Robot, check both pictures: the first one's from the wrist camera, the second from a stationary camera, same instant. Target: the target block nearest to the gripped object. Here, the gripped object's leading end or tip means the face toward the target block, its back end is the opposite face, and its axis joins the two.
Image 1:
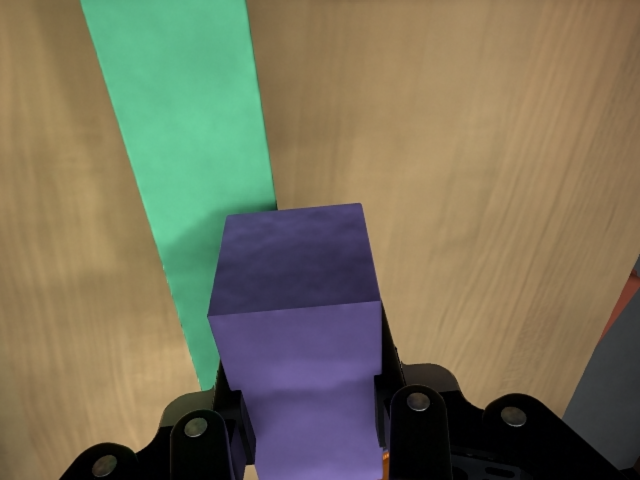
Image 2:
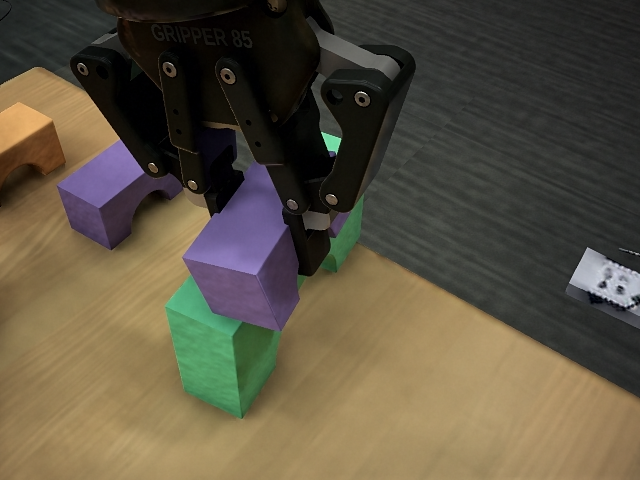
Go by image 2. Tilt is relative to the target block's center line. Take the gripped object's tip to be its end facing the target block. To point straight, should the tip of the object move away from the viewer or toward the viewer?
away
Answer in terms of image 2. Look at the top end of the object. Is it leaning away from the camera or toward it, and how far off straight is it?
Away from the camera, 2 degrees
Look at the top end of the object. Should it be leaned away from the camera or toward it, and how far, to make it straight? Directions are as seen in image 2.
Toward the camera, 2 degrees
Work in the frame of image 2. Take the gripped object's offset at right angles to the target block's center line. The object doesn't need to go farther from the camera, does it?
Yes, it does.
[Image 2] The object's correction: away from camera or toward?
Away from the camera.
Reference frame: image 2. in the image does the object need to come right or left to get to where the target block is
left
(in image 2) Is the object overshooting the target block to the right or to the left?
right
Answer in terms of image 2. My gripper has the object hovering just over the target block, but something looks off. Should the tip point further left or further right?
Further left.
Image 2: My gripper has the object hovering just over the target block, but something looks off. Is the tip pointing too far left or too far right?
Too far right.
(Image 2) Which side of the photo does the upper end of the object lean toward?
The left.
